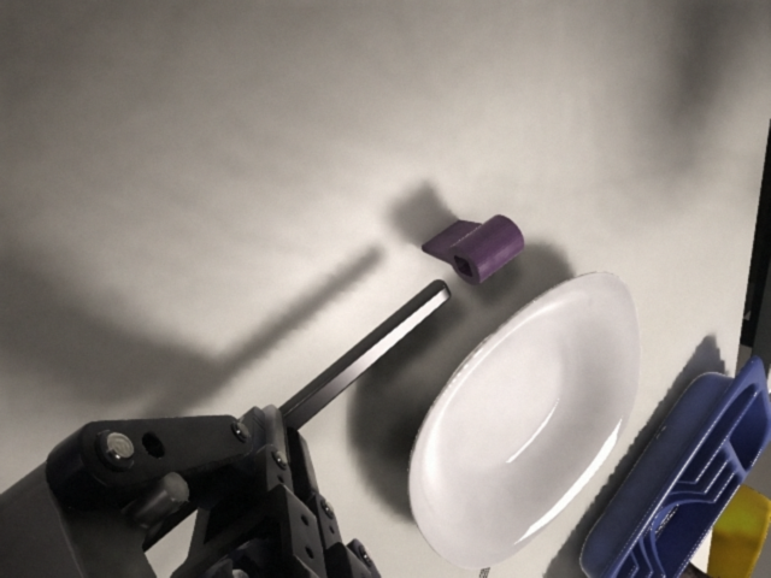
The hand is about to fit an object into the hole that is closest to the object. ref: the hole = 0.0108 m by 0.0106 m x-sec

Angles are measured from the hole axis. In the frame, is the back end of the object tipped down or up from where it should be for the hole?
down
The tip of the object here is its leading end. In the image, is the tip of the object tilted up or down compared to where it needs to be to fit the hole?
up
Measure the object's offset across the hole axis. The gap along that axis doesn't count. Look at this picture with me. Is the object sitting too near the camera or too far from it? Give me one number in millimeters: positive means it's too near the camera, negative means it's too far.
-4.2 mm
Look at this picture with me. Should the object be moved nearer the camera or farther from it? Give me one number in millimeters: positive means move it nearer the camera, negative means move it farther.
+4.2 mm
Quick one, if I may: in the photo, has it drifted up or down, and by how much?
Down, 2.6 mm
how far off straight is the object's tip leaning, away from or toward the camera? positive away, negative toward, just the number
-2.5°
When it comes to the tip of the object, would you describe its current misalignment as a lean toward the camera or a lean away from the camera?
Toward
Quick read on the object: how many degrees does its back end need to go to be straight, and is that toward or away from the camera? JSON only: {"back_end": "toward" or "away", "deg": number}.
{"back_end": "toward", "deg": 2.5}
